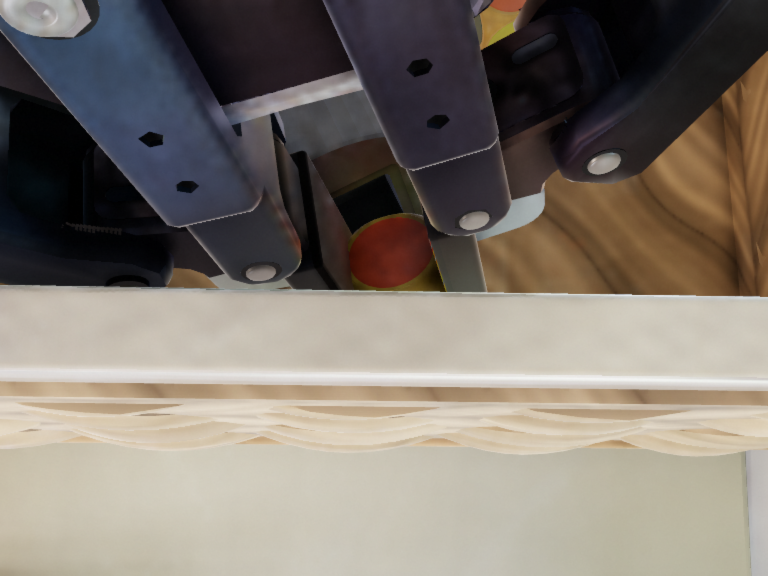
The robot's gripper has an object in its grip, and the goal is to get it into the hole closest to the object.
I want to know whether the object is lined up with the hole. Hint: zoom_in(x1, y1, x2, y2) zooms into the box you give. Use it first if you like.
zoom_in(230, 130, 490, 390)
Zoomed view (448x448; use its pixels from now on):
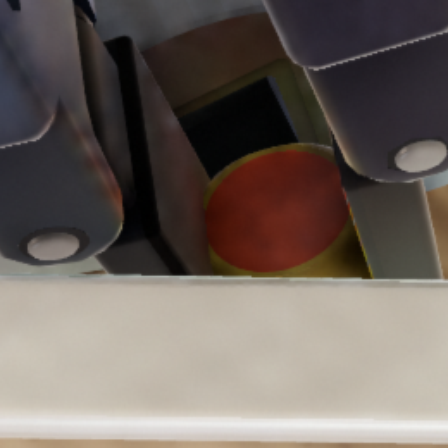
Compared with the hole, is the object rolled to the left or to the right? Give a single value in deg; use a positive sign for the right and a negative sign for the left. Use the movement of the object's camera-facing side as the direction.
+1
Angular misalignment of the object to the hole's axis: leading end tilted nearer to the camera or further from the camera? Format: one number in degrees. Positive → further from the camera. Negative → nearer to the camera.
+12
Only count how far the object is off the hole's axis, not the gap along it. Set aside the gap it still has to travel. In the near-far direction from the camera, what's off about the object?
It's too far from the camera.
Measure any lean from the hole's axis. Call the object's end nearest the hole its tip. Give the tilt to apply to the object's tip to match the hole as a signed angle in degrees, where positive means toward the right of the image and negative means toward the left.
-13°
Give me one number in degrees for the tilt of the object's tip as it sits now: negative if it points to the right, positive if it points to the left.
-13°
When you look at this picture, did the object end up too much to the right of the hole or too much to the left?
right
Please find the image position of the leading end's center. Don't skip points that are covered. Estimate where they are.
(286, 196)
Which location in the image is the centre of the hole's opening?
(213, 154)
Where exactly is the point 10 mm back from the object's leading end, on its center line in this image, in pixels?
(297, 262)
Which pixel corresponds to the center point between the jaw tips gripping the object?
(300, 261)
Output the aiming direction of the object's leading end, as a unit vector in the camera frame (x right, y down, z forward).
[-0.12, -0.79, 0.60]
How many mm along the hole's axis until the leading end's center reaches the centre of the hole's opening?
8.5 mm
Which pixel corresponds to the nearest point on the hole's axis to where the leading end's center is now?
(239, 210)
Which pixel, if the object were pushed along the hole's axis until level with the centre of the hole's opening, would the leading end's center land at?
(259, 141)
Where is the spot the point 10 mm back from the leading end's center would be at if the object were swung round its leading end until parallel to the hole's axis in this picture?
(319, 265)
